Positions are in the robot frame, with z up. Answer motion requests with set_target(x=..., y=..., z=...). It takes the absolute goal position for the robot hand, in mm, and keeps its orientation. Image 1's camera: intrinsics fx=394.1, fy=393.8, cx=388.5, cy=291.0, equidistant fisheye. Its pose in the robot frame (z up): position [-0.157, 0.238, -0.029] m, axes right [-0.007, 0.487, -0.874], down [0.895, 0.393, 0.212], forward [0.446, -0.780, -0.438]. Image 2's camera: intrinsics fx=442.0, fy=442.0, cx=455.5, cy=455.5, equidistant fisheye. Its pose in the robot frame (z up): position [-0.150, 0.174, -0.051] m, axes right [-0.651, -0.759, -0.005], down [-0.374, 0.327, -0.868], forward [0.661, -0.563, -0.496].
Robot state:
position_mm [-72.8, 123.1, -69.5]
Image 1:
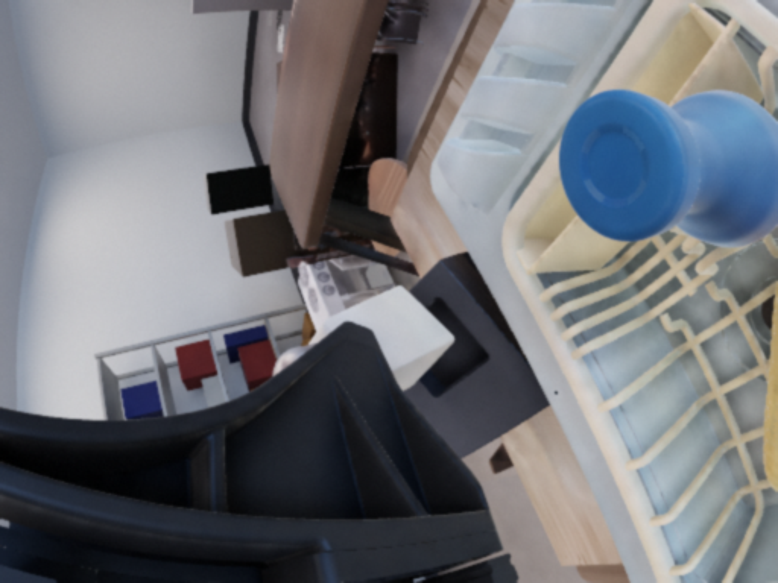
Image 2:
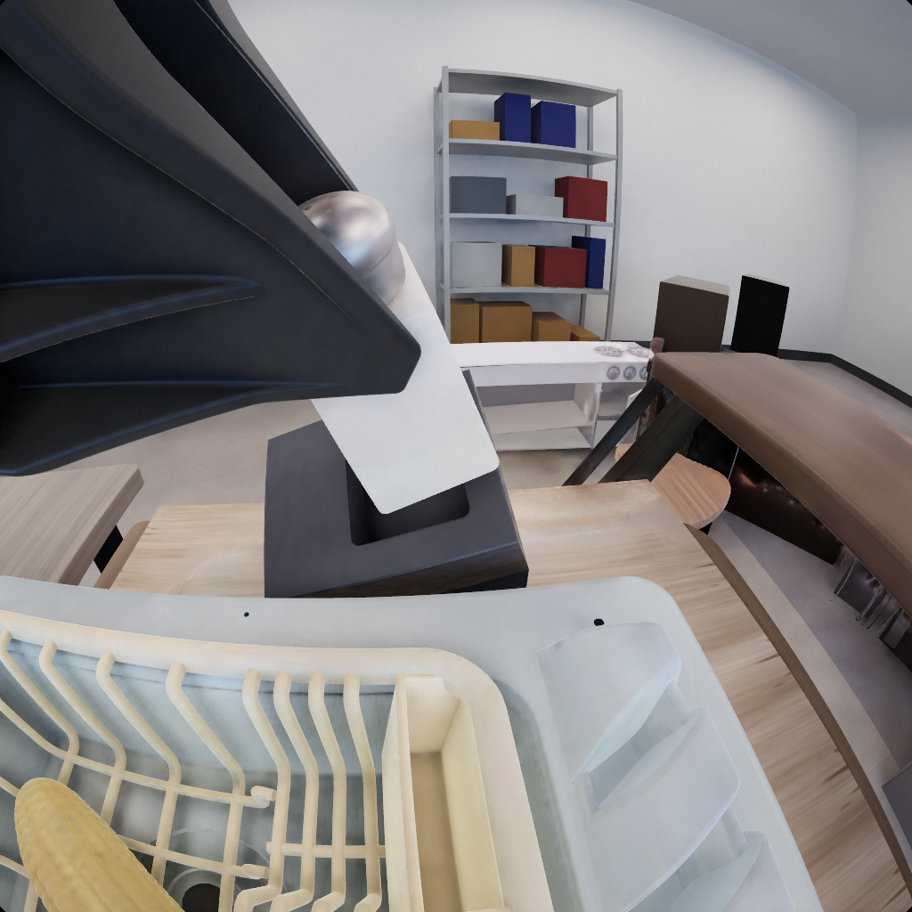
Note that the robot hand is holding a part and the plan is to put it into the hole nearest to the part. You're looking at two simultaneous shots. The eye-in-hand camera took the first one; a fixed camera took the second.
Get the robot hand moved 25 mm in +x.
set_target(x=-47.8, y=123.1, z=-69.5)

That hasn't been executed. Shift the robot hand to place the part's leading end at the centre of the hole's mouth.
set_target(x=-59.2, y=123.1, z=-88.3)
